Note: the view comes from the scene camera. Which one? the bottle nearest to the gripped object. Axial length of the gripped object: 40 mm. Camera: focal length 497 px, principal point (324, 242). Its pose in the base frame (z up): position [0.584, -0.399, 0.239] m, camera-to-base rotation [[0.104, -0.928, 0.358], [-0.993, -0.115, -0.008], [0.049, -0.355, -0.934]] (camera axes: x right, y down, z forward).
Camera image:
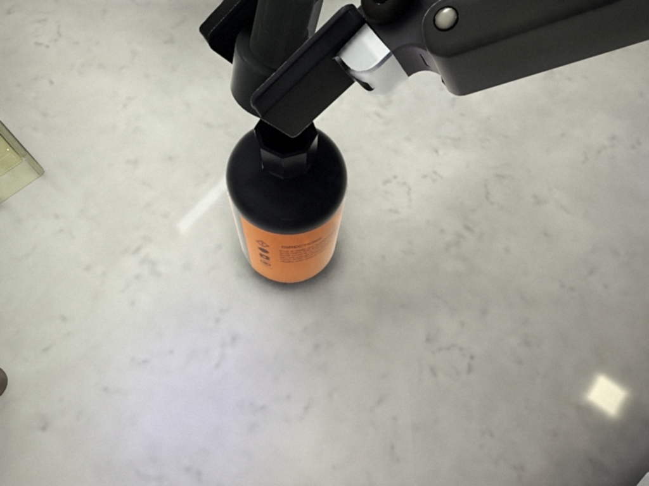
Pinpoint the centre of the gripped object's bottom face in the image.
(269, 92)
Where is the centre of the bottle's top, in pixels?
(285, 130)
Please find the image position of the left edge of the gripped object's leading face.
(229, 86)
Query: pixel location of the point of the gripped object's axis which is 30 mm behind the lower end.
(288, 11)
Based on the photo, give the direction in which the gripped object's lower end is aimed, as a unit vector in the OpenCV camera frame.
[-0.26, 0.49, 0.83]
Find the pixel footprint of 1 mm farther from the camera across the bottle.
2.6
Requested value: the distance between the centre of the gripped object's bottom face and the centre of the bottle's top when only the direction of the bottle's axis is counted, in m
0.0045 m
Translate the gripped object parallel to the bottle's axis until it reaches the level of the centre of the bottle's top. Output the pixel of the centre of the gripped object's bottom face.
(270, 101)
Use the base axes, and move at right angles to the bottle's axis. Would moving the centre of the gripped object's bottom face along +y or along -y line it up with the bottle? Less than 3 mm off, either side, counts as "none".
-y
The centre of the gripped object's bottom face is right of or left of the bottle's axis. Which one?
left
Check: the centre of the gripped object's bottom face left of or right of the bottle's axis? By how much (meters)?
left, 0.0045 m
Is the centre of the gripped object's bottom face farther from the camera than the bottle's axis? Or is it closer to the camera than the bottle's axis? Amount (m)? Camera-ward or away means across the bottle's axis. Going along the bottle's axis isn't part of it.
farther, 0.0118 m
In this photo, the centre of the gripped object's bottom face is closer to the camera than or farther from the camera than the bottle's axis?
farther
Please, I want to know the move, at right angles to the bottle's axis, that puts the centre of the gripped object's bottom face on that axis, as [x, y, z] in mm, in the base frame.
[-10.8, -6.6, 0.0]
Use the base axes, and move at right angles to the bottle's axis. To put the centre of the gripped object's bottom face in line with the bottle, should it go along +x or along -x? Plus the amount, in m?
-x, 0.0108 m
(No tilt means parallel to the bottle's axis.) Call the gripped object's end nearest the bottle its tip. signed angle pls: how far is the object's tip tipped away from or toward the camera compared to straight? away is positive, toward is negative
-9°
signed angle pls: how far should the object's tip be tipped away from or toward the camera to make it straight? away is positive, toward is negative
+9°
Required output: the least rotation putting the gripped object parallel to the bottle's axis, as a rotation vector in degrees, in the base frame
[-12, -11, 0]
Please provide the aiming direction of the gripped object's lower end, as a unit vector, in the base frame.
[-0.19, 0.20, -0.96]
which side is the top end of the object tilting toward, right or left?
right
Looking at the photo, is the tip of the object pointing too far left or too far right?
It's pointing too far left.
